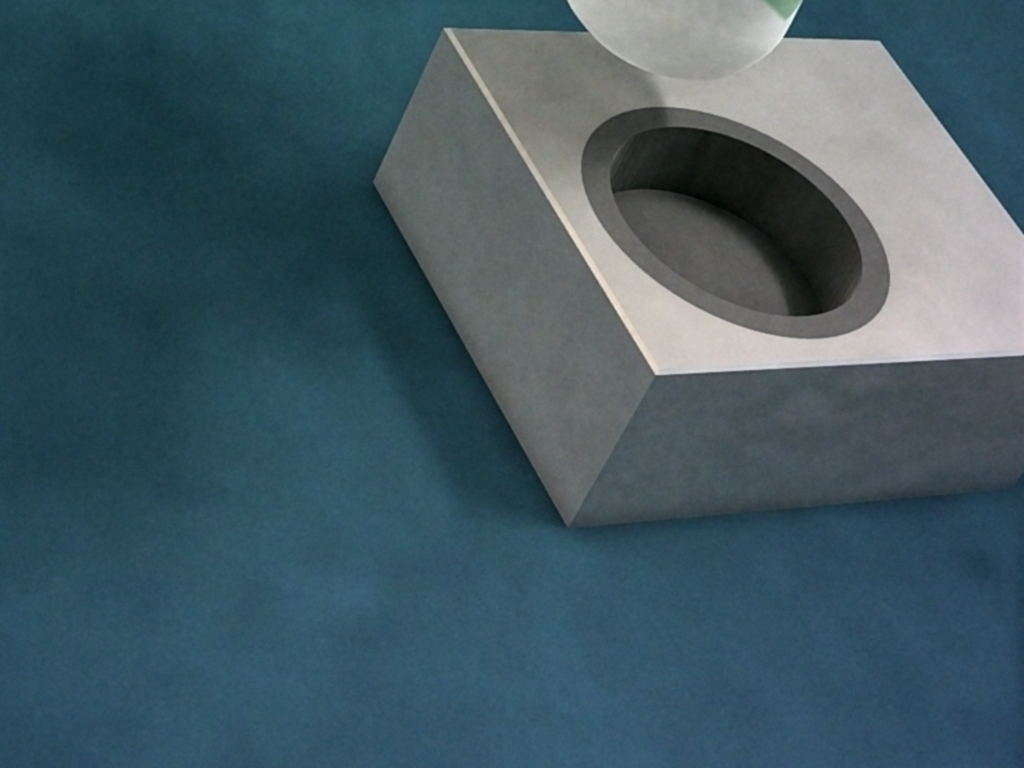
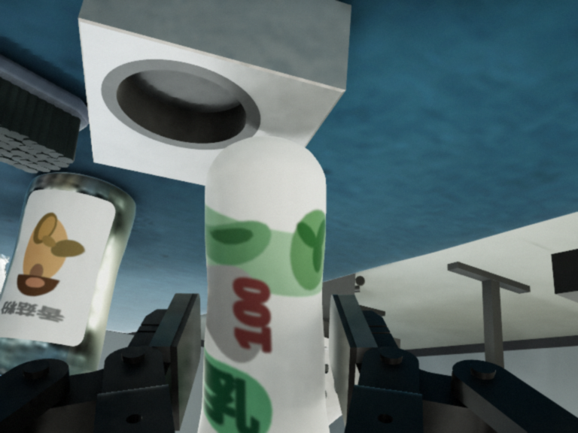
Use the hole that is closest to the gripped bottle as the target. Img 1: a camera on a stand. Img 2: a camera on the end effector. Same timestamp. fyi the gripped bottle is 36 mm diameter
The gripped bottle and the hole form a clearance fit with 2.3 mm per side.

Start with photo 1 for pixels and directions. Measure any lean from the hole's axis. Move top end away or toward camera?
toward
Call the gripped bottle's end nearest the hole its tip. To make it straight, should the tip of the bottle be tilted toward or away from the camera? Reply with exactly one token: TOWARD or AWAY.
AWAY
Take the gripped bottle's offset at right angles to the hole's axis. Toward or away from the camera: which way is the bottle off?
Away from the camera
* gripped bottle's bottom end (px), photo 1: [640, 45]
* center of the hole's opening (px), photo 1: [737, 218]
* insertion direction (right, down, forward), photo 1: [-0.37, 0.69, 0.62]
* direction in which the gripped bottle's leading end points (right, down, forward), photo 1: [-0.41, 0.79, 0.46]
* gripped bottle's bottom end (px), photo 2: [266, 146]
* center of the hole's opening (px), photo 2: [182, 110]
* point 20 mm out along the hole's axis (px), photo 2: [171, 166]
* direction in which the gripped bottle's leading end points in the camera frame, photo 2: [0.00, -0.98, 0.21]
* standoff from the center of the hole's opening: 10.4 mm
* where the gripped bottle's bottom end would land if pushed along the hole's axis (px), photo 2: [269, 117]
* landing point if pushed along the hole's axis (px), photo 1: [612, 99]
